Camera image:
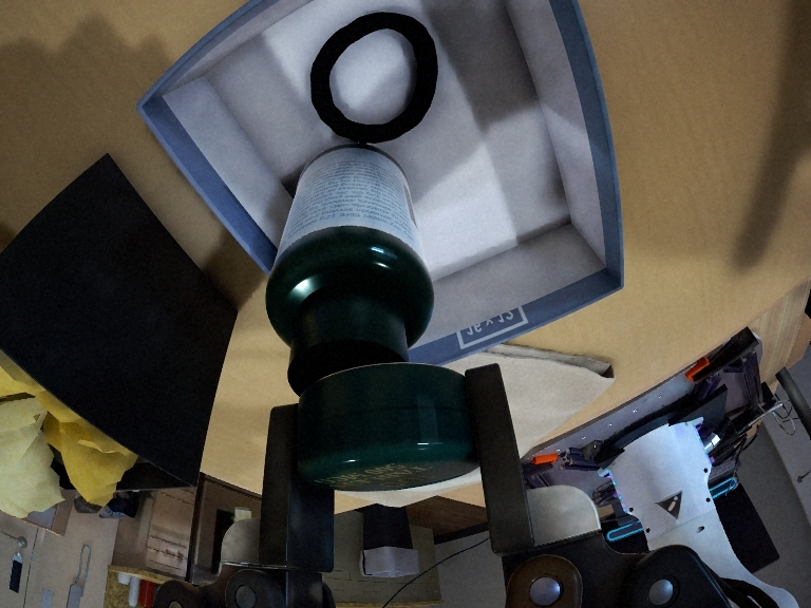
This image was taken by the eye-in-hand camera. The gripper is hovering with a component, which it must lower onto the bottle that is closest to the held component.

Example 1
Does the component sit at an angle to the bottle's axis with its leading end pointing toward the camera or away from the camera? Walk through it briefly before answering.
If it were straight, the component would be seen about 57° from end-on
It's seen about 69° from end-on
Its tail end leans 69 - 57 = 12° away from the camera, so its leading end points toward the camera
So: Toward

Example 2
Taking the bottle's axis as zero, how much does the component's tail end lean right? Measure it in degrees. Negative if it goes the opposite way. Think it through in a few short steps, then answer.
Leading end at [386, 401]
10 mm back along its center line: [390, 443]
If it were straight, that would be at [389, 440]
The difference has a component of 1.4 px right
At about 4.67 px/mm, that's 1.4 / 4.67 = 0.3 mm
Its tail end leans asin(0.3 / 10) = 2° that way, so its leading end points left
So: 2

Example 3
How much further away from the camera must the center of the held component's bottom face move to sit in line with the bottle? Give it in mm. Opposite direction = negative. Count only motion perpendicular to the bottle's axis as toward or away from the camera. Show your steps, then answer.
Leading end at [386, 401], bottle at [349, 380]
Gap along the axis ≈ 9.2 mm
Pushed straight on, it lands at [383, 369]
Its miss has a component of 10.3 px toward the camera
Scale that way ≈ 2.42 px/mm
Offset = 10.3 / 2.42 = 4.3 mm
So: 4.3
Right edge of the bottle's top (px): [411, 378]
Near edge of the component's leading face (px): [390, 361]
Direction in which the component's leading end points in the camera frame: [-0.11, -0.81, 0.58]
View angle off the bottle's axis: 54 degrees
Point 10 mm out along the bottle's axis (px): [349, 414]
